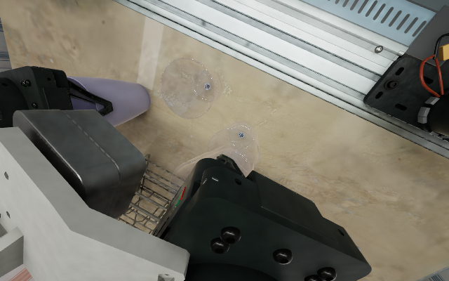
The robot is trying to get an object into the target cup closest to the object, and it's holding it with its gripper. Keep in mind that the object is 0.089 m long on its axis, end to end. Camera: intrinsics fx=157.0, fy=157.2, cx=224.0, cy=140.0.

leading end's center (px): (233, 164)
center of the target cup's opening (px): (232, 154)
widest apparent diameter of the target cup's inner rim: 51 px
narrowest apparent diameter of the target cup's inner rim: 44 px
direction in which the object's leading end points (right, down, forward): [0.38, -0.26, 0.89]
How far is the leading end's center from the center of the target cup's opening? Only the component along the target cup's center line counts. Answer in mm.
Can't tell exactly at this size: probably 0 to 17 mm. A closer look would settle it.
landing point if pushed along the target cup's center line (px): (235, 160)
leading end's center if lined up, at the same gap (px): (230, 158)
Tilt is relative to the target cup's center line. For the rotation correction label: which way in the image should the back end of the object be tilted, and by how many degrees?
Right, 9°
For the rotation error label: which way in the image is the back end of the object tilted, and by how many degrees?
Left, 9°
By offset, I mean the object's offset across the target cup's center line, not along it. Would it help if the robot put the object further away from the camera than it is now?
No
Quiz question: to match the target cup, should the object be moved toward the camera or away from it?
Toward it
